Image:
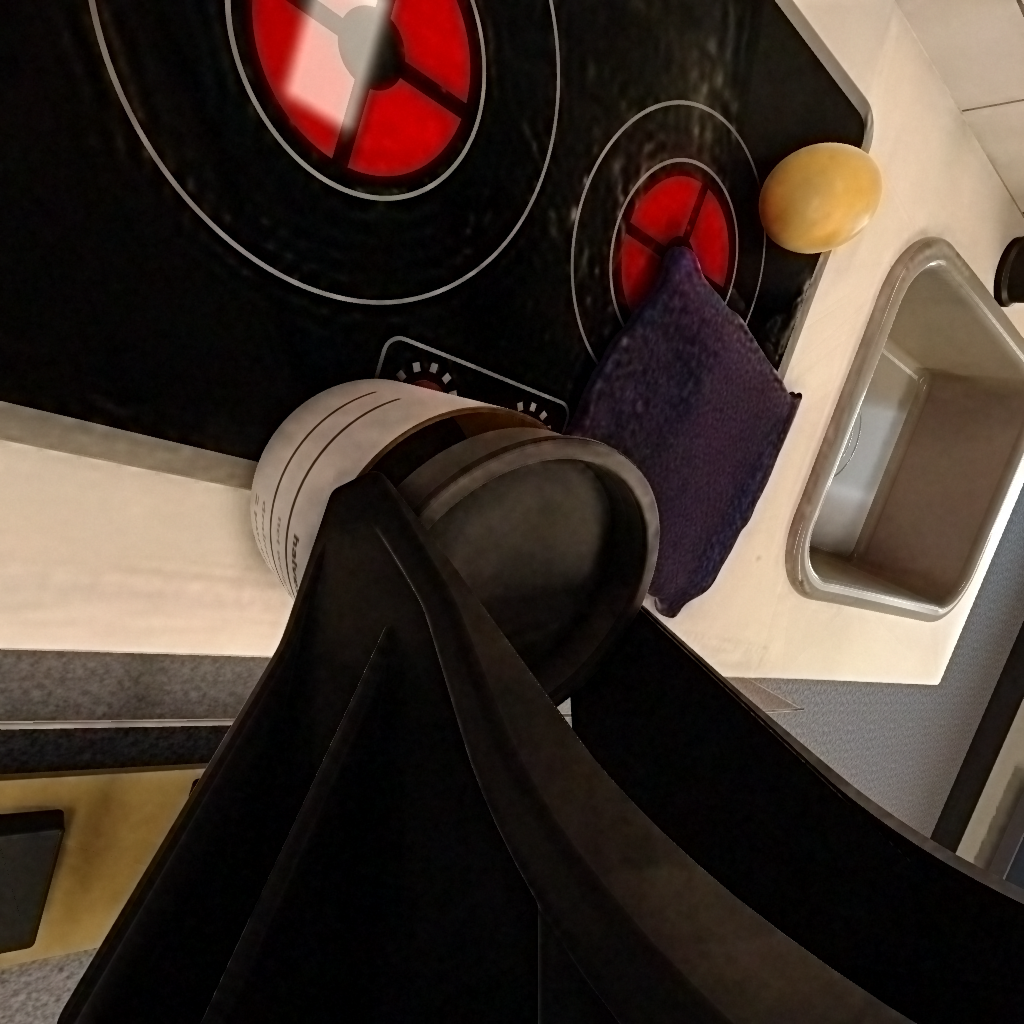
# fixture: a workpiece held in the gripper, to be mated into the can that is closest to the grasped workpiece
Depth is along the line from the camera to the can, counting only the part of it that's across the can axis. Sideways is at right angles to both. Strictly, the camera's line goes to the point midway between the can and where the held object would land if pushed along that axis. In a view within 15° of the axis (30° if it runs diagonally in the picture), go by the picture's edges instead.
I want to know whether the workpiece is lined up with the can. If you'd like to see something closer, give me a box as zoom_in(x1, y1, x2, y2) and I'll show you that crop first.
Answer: zoom_in(170, 260, 790, 880)
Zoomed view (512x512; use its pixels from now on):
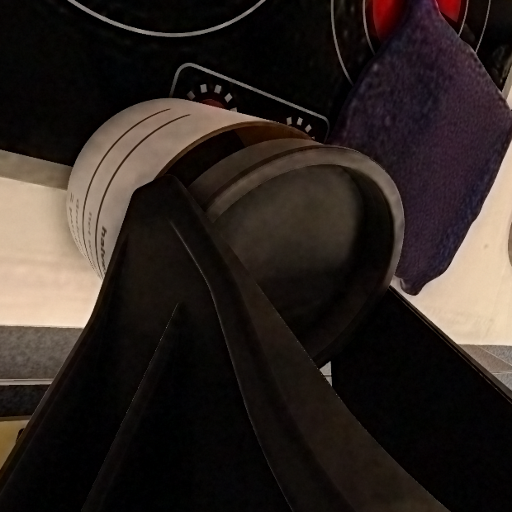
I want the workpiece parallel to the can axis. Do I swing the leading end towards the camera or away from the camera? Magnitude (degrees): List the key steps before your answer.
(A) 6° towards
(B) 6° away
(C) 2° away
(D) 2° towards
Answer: If it were straight, the workpiece would be seen about 40° from end-on
It's seen about 46° from end-on
Its back end leans 46 - 40 = 6° away from the camera, so its leading end points towards the camera
So: B
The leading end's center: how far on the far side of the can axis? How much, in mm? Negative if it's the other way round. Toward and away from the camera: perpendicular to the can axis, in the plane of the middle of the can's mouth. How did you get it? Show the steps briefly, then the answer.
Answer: Leading end at (264, 257), can at (248, 250)
Gap along the axis ≈ 6.4 mm
Pushed straight in, it lands at (250, 248)
Its miss has a component of 0.6 px away from the camera
Scale that way ≈ 3.17 px/mm
Offset = 0.6 / 3.17 = 0.2 mm
So: 0.2
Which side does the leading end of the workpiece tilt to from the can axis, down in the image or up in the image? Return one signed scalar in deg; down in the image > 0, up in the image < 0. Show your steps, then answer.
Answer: Leading end at (264, 257)
10 mm back along its center line: (287, 280)
If it were straight, that would be at (288, 273)
The difference has a component of 6.6 px down in the image
At about 4.48 px/mm, that's 6.6 / 4.48 = 1.5 mm
Its back end leans asin(1.5 / 10) = 9° that way, so its leading end points up in the image
So: -9
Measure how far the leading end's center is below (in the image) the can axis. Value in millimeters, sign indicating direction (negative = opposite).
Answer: -0.5
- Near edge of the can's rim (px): (152, 188)
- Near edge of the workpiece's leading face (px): (173, 201)
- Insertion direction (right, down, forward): [-0.57, -0.28, 0.77]
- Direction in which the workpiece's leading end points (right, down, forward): [-0.53, -0.44, 0.72]
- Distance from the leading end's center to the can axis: 0.6 mm
